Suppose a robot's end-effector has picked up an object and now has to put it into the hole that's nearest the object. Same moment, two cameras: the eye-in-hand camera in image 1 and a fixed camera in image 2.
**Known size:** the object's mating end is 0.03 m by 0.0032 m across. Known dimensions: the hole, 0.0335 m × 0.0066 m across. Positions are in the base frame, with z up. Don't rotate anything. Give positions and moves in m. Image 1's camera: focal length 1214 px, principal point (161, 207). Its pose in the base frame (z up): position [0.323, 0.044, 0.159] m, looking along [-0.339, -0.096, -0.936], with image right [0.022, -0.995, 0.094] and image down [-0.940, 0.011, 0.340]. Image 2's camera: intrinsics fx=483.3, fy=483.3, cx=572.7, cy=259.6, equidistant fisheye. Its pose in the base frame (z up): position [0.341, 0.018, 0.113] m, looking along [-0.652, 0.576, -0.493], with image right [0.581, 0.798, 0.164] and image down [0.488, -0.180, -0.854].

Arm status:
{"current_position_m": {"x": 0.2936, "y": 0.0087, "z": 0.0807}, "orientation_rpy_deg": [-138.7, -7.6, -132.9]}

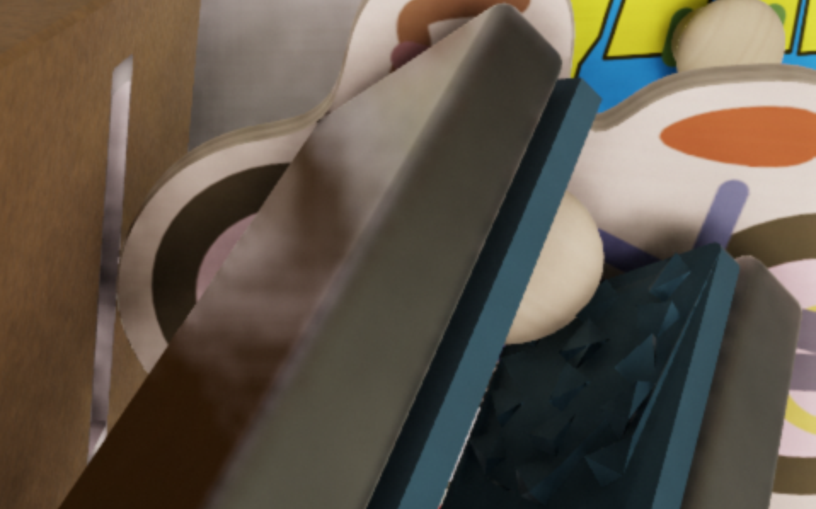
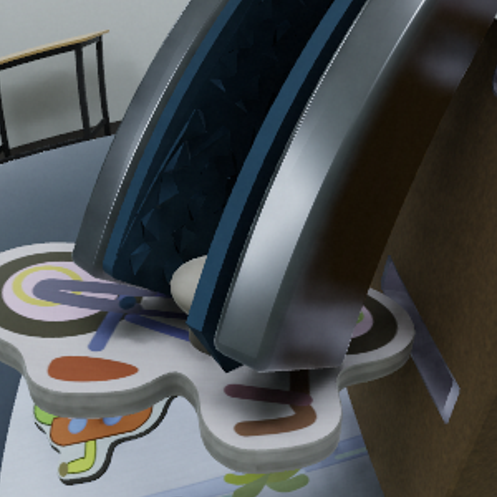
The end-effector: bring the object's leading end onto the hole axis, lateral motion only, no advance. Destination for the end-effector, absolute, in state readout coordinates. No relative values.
{"x": 0.2926, "y": 0.0083, "z": 0.0793}
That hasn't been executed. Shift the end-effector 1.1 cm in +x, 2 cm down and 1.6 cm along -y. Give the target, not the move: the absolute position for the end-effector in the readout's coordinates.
{"x": 0.3046, "y": -0.0073, "z": 0.0607}
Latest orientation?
[-138.7, -7.6, -132.9]
